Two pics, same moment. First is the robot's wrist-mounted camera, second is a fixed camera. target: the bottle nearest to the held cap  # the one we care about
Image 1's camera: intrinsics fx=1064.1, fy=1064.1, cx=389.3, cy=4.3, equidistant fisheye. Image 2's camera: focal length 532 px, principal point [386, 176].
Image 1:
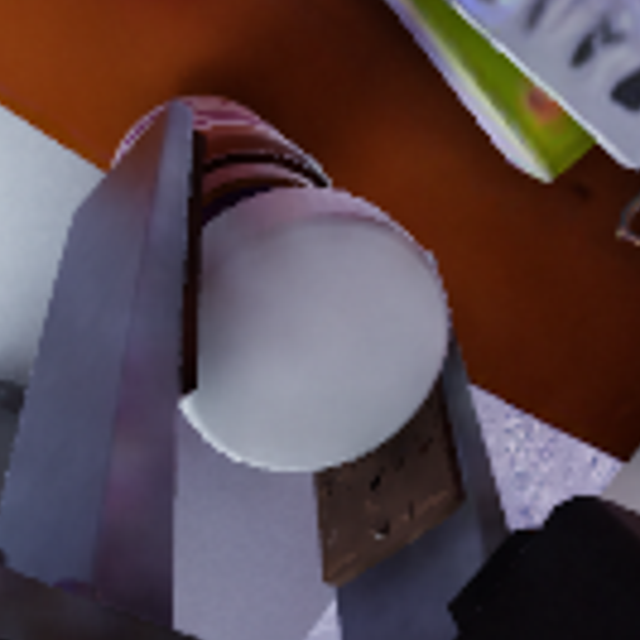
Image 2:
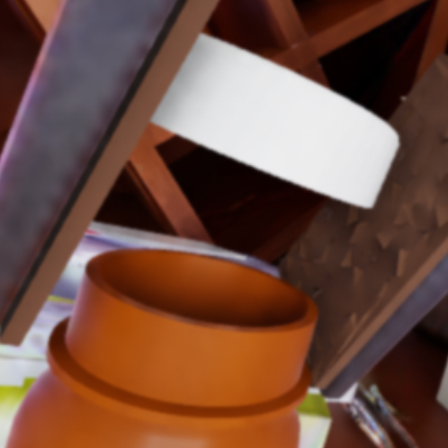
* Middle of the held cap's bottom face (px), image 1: [293, 316]
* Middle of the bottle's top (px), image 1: [261, 276]
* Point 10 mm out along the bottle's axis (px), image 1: [276, 296]
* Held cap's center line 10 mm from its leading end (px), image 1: [317, 349]
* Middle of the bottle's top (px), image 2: [210, 284]
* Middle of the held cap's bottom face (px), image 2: [249, 155]
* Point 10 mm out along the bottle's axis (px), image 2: [230, 215]
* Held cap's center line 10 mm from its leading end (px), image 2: [278, 88]
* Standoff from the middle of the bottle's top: 19 mm
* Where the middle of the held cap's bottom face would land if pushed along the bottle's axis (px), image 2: [211, 284]
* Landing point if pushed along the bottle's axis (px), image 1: [264, 275]
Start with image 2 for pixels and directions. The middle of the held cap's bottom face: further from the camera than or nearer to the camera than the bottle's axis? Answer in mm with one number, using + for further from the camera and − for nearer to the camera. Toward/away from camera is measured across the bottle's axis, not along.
0
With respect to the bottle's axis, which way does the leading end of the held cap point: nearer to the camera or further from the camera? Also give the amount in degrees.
0 degrees
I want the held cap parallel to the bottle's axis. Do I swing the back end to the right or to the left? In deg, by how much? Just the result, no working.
7 degrees left
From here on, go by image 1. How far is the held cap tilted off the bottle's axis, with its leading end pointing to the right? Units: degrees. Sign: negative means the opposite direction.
-4
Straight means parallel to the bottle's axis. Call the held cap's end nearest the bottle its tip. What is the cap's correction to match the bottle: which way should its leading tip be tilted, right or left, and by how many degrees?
Right, 4 degrees
